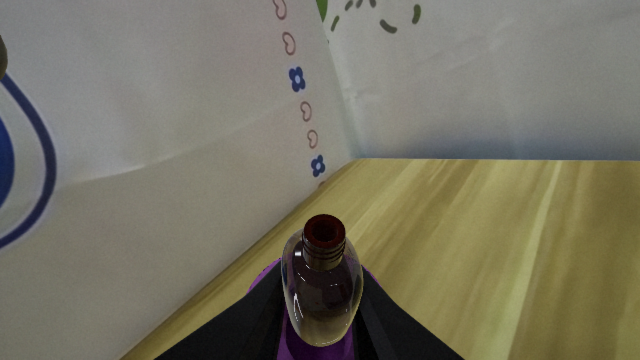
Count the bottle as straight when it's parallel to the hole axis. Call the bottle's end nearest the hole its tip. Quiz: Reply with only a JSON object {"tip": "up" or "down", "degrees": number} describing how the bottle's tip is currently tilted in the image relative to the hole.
{"tip": "down", "degrees": 6}
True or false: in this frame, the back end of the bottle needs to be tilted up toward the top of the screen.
False
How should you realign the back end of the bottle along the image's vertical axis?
Tilt it down
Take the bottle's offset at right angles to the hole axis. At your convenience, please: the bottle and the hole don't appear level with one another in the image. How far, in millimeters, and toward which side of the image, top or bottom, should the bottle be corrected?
Toward the bottom, 4.2 mm
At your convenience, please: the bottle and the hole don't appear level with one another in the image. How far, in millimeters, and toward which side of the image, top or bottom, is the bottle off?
Toward the top, 4.2 mm
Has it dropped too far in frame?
No
